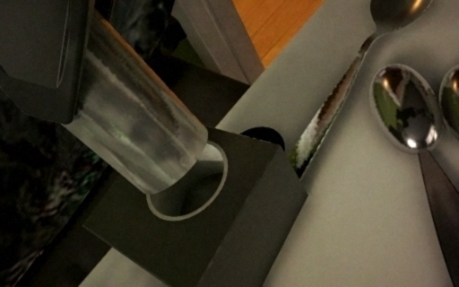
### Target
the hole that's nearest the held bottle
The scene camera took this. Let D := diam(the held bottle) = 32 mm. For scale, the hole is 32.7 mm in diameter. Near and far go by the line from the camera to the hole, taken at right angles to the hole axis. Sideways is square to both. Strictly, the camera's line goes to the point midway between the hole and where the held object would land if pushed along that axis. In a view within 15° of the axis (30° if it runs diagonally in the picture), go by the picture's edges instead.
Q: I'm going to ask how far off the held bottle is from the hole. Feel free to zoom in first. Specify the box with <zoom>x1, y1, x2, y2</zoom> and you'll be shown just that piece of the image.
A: <zoom>0, 27, 260, 287</zoom>
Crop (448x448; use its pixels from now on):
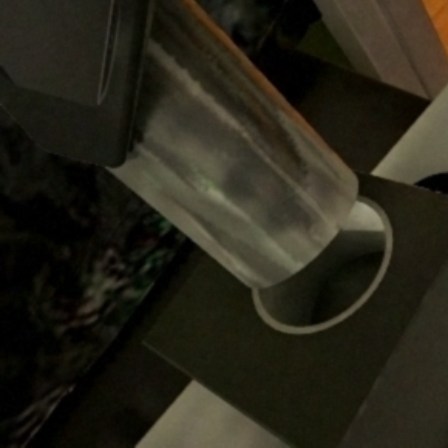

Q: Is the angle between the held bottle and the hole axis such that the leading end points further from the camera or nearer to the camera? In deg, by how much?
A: Nearer, 17°

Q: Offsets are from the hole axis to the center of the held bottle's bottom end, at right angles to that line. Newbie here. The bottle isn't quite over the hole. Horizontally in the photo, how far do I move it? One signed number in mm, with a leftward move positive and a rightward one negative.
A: +1.7 mm

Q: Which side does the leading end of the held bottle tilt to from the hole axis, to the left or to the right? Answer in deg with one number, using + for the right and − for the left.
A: +2
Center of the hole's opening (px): (319, 259)
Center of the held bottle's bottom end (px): (298, 225)
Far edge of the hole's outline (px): (286, 225)
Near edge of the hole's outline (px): (358, 299)
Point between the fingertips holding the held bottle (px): (108, 115)
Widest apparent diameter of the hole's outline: 148 px
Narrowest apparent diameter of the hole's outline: 103 px
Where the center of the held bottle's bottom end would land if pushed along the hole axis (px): (326, 255)
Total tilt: 17°
